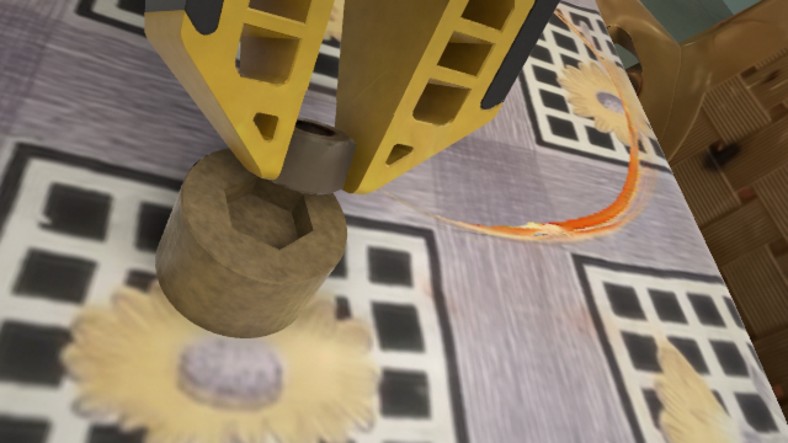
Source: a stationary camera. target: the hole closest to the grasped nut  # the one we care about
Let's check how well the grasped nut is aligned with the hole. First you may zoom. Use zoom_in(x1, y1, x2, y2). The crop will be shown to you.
zoom_in(170, 50, 410, 290)
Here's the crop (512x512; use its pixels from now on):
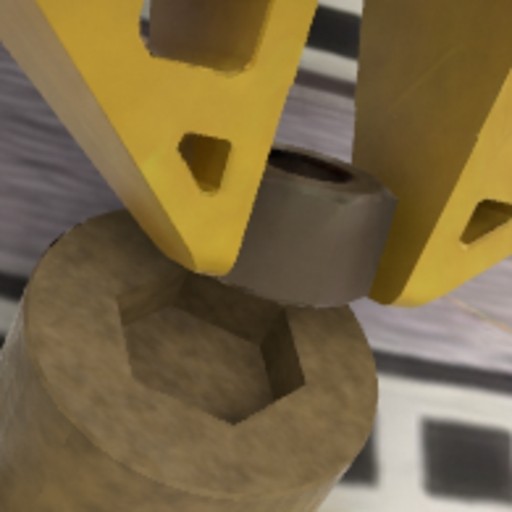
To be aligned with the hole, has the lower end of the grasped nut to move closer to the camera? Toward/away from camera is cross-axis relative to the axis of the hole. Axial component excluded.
yes
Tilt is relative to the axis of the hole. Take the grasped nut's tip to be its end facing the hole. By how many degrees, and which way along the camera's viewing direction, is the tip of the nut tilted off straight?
25° toward the camera
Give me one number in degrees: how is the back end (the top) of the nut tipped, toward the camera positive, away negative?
-25°
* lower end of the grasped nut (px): [276, 276]
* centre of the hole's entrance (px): [212, 340]
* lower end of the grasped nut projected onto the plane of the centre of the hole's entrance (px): [259, 305]
